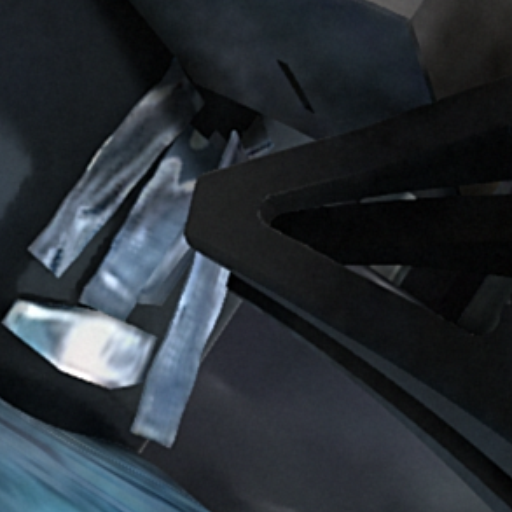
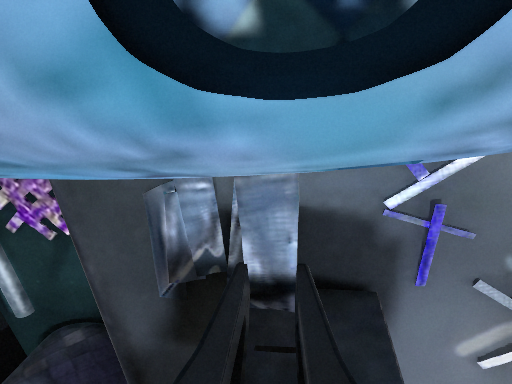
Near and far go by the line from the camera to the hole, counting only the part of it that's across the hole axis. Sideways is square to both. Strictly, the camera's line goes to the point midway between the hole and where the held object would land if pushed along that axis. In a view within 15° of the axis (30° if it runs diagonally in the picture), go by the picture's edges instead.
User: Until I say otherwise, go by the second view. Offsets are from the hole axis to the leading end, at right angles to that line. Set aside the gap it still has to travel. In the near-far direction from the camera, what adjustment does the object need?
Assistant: Move it nearer the camera.
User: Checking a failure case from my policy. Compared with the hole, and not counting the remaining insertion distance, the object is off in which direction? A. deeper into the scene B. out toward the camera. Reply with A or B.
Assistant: A
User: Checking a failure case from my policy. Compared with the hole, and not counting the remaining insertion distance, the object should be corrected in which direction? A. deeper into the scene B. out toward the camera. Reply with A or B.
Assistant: B
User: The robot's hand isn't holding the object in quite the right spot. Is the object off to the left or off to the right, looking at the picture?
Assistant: It's off to the left.
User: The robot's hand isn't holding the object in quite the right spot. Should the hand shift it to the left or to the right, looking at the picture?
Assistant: It should shift it to the right.
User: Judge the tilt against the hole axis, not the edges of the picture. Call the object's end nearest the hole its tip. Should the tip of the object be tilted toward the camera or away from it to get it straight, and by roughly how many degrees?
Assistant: Toward the camera, 16°
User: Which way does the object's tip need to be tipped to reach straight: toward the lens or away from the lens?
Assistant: Toward the lens, by 16°.
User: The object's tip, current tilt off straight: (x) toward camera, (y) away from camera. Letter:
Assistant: y
